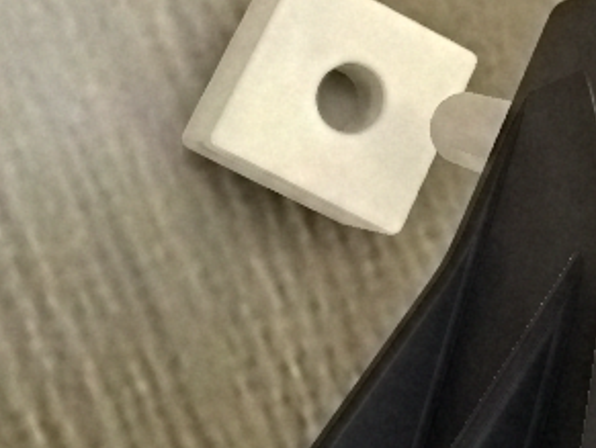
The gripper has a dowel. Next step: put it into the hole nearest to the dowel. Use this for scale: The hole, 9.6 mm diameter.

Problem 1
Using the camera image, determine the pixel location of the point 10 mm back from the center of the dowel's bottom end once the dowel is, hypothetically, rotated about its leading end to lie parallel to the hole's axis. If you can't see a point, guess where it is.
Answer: (492, 127)
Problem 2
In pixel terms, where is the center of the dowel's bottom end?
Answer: (463, 127)
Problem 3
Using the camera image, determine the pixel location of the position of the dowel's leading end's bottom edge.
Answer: (464, 163)
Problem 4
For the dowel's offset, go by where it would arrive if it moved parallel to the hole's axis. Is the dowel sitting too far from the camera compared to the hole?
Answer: Yes
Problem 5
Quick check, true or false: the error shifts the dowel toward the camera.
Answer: False
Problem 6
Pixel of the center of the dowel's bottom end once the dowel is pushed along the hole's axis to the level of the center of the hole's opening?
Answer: (397, 129)
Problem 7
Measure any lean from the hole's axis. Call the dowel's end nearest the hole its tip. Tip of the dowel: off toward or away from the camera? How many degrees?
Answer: Away, 2.6°
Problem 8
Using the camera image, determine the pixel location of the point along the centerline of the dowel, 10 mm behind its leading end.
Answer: (489, 135)
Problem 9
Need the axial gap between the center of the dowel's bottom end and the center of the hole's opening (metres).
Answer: 0.0275
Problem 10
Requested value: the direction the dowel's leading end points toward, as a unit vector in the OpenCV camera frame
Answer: [-0.36, -0.01, 0.93]
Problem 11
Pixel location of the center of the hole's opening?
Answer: (352, 98)
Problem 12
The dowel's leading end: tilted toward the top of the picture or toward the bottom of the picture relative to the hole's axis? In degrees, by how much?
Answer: 5.6° up
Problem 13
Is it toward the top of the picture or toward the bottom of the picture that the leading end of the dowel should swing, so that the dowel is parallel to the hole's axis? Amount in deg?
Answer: 5.6° down
